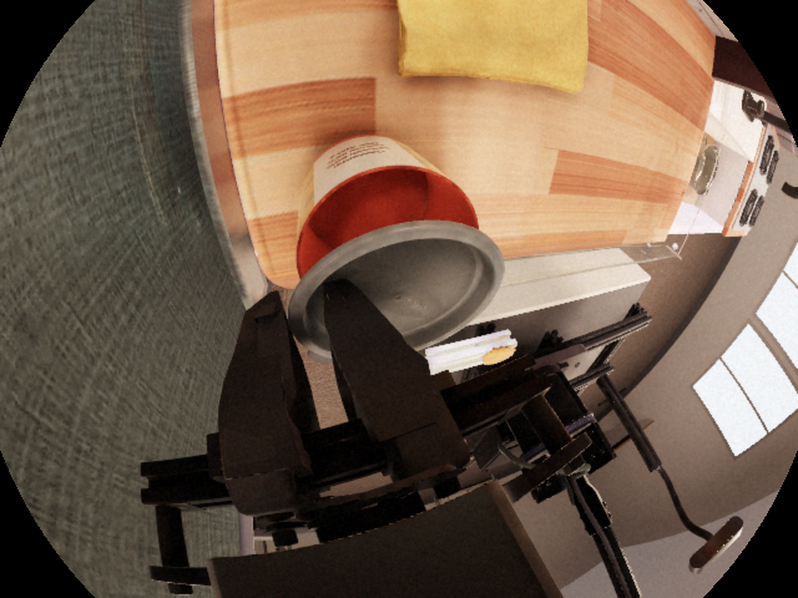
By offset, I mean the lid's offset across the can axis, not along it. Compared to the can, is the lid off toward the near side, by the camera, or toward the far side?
Toward the far side, 4 mm.
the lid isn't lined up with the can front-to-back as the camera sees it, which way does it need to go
forward, toward the camera
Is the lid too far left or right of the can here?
left
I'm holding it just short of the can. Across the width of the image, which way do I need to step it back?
To the right.
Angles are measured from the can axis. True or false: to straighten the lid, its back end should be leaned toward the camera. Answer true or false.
true
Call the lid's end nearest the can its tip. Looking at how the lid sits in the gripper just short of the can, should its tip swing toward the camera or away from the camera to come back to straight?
Its tip should swing 13° away from the camera.
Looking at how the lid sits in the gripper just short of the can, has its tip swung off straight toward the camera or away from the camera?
Its tip has swung 13° toward the camera.
